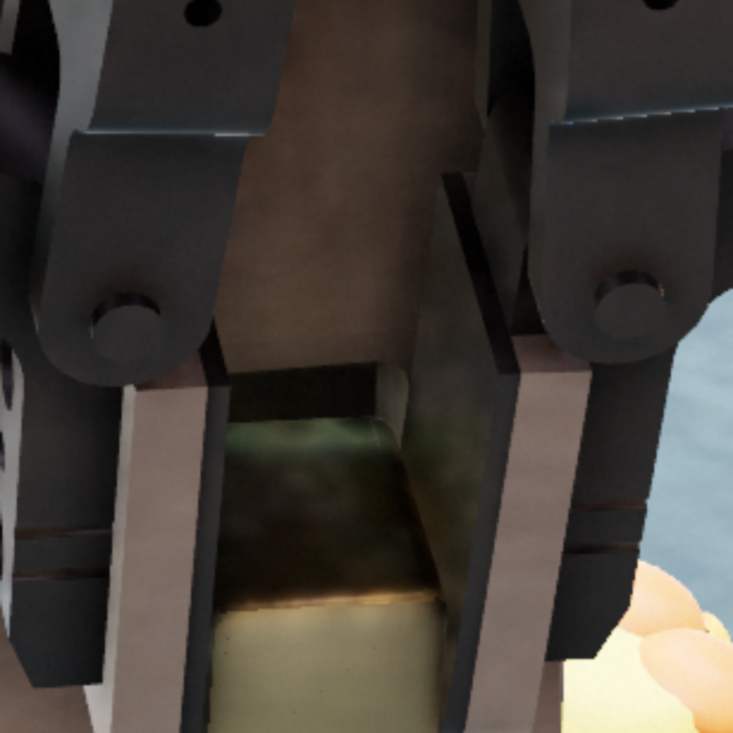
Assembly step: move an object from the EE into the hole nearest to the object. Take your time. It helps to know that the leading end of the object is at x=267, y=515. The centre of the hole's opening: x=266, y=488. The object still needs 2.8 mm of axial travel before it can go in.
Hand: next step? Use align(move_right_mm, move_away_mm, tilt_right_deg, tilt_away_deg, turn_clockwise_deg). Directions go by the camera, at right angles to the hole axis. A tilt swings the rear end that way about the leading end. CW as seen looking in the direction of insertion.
align(0.4, -0.4, -1, -1, -3)

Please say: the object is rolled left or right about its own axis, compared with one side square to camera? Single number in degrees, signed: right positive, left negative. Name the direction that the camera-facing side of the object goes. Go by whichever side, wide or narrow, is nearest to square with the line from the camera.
15.9

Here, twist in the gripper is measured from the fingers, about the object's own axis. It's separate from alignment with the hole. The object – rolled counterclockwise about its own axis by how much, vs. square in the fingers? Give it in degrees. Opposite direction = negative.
0.5
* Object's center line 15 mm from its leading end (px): x=301, y=636
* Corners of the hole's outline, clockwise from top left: x=123, y=382, x=409, y=358, x=405, y=590, x=125, y=616
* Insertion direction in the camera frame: [-0.17, -0.57, 0.80]
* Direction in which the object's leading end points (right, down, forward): [-0.18, -0.58, 0.80]
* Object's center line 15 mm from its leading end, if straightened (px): x=299, y=635
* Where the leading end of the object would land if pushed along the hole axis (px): x=261, y=493
